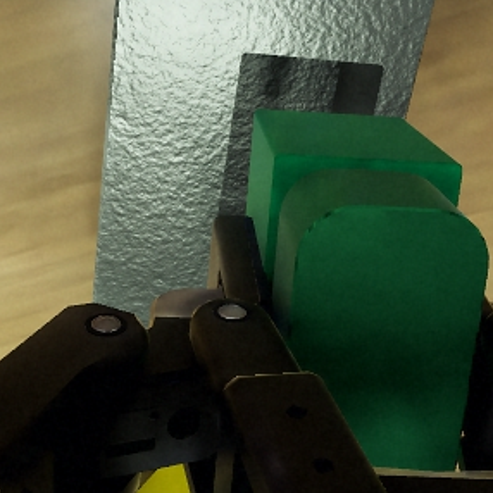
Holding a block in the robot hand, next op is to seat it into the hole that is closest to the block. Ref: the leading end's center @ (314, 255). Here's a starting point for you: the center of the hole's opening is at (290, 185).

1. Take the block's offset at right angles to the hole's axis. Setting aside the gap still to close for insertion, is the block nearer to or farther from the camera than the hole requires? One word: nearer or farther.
farther
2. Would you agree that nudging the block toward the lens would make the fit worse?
No
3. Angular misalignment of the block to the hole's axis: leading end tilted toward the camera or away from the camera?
away
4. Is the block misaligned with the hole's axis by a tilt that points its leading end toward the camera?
no
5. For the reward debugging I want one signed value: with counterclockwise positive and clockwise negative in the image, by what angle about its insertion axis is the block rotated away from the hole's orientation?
3°
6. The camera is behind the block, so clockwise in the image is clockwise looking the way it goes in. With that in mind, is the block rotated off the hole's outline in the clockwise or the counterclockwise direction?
It's rotated off in the counterclockwise direction.
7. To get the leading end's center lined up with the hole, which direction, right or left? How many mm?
0 mm
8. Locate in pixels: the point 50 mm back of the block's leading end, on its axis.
(363, 370)
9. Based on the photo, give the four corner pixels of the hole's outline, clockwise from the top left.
(241, 52), (384, 65), (331, 300), (206, 292)
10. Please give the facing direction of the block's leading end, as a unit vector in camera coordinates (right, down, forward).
[-0.02, -0.26, 0.97]
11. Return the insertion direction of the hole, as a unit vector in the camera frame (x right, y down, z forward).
[-0.06, -0.44, 0.89]
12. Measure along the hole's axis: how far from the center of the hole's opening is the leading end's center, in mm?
24 mm
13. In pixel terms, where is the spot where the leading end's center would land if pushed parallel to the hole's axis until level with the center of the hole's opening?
(295, 201)
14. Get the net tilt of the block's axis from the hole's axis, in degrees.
12°
